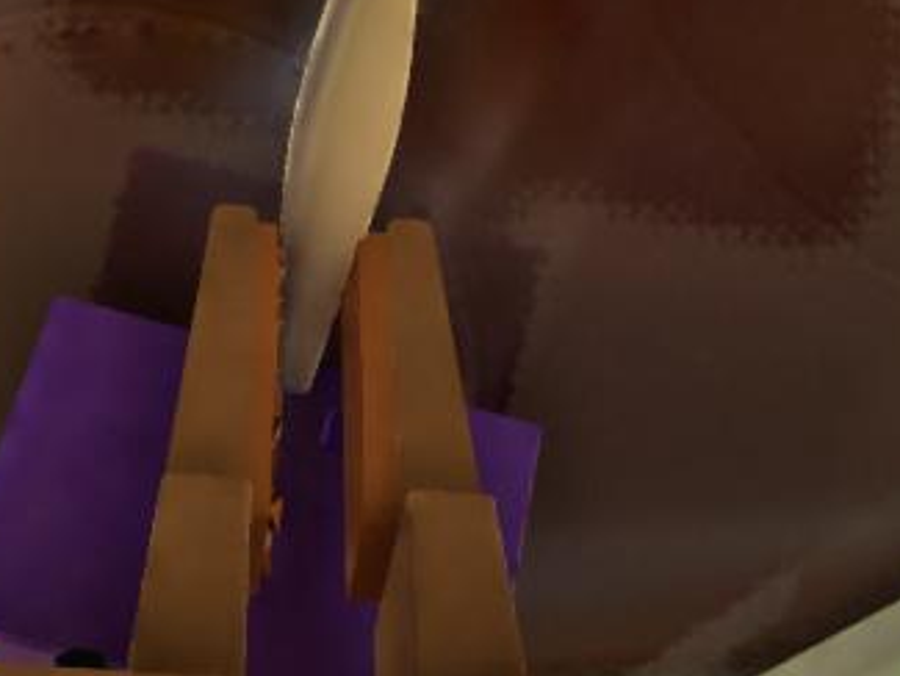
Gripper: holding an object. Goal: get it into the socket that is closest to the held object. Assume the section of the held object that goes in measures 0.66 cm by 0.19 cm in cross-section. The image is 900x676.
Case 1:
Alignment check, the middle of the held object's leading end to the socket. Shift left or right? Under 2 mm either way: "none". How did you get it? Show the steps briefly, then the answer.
Leading end at [287, 386], socket at [368, 440]
Gap along the axis ≈ 3.1 mm
Pushed straight in, it lands at [283, 400]
Its miss has a component of 92.6 px left
Scale that way ≈ 9.6 px/mm
Offset = 92.6 / 9.6 = 9.6 mm
=> Right
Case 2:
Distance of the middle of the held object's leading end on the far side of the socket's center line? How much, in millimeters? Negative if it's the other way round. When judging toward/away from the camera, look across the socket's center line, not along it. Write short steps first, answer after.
Leading end at [287, 386], socket at [368, 440]
Gap along the axis ≈ 3.1 mm
Pushed straight in, it lands at [283, 400]
Its miss has a component of 13.2 px farther from the camera
Scale that way ≈ 8.57 px/mm
Offset = 13.2 / 8.57 = 1.5 mm
=> 1.5
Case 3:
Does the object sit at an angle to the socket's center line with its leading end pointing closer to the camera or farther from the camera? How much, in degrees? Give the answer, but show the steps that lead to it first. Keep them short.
Leading end at [287, 386]
30 mm back along its center line: [338, 156]
If it were straight, that would be at [325, 229]
The difference has a component of 83.6 px farther from the camera
At about 8.96 px/mm, that's 83.6 / 8.96 = 9.3 mm
Its tail end leans asin(9.3 / 30) = 18° that way, so its leading end points closer to the camera
=> Closer, 18°
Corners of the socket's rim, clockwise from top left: [329, 407], [418, 431], [408, 473], [318, 448]
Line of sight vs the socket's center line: 28°
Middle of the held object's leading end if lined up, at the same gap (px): [373, 426]
